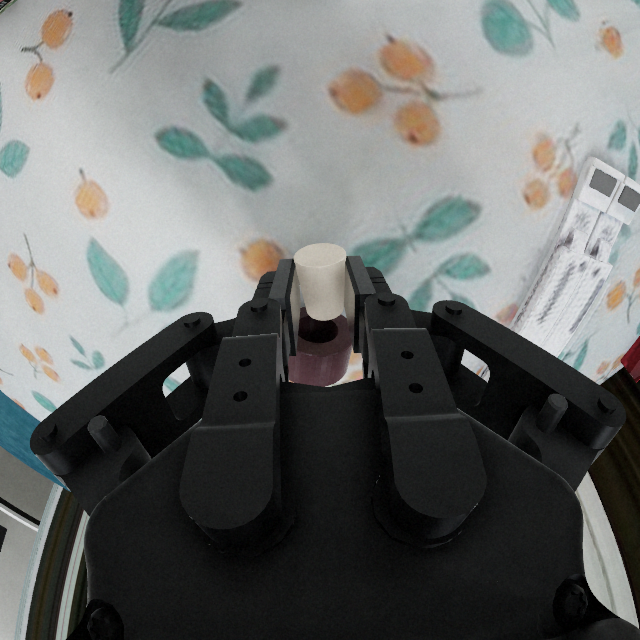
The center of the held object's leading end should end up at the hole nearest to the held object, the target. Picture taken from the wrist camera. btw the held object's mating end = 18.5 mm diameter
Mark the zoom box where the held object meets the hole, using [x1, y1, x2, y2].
[250, 230, 380, 360]
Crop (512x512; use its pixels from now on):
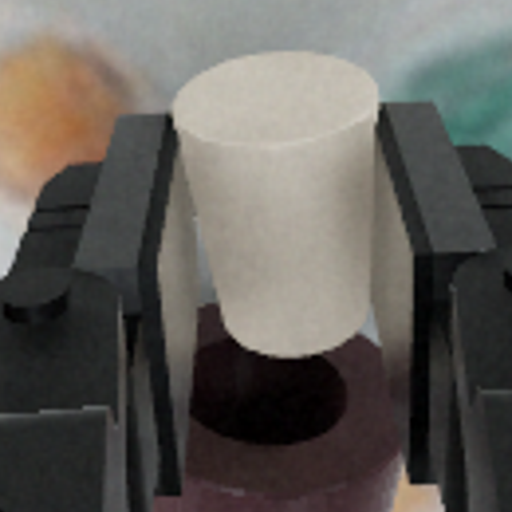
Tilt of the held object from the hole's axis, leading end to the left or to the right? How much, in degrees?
11° right
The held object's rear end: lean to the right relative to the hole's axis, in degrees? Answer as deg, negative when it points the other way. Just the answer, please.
-11
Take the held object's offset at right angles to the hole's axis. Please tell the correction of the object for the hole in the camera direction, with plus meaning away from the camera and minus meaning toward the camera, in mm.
-1.3 mm
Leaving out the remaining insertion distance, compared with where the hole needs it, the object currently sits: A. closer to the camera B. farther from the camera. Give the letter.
B
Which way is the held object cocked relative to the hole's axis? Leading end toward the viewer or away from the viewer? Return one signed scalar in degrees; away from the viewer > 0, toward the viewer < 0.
3
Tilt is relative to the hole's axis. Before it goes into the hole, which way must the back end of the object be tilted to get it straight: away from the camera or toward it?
The back end must be tilted 3° away from the camera.
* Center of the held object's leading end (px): (295, 312)
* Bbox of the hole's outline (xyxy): [176, 336, 348, 445]
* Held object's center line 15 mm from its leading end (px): (284, 196)
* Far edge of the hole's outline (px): (269, 337)
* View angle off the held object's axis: 52°
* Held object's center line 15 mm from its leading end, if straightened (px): (312, 193)
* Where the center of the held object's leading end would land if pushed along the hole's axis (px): (285, 383)
